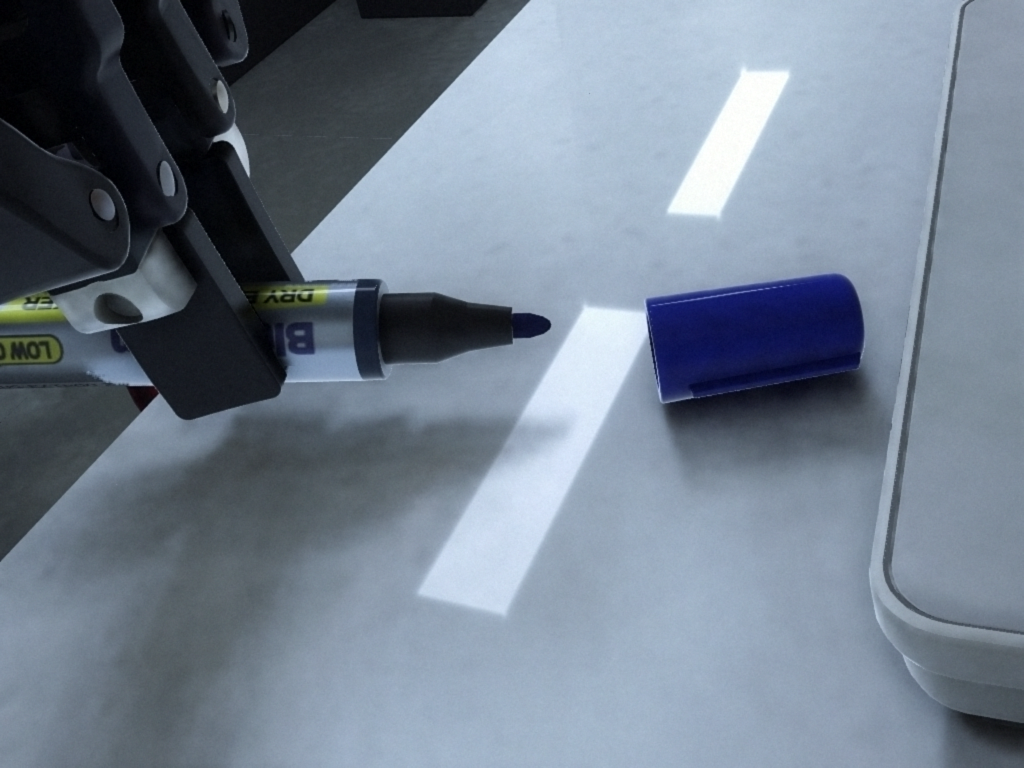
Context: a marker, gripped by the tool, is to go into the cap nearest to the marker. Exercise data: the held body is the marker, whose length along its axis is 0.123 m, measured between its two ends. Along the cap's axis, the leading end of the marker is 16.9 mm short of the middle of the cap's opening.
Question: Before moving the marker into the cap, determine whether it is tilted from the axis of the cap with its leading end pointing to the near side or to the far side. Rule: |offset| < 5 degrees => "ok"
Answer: ok

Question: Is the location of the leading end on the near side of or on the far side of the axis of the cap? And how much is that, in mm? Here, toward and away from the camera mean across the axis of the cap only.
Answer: Hard to tell from this view: somewhere between 2 mm to the near side and 17 mm to the far side. I'd look again from closer, or from another side.

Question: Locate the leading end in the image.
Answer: (551, 324)

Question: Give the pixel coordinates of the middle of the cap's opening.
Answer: (652, 351)

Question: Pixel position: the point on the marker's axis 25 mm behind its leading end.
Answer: (414, 328)

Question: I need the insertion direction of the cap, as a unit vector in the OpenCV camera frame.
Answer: [0.98, -0.16, -0.09]

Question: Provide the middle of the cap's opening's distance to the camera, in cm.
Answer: 19.3 cm

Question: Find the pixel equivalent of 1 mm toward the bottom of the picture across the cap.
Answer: 5.7

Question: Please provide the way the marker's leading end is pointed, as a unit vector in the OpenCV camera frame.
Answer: [1.00, -0.02, -0.07]

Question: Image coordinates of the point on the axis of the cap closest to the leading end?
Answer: (556, 366)

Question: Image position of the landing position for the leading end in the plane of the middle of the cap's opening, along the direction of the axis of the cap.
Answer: (644, 309)

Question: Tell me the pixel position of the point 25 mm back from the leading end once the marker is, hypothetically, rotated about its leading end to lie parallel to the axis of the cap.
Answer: (416, 347)

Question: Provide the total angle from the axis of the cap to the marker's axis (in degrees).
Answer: 8
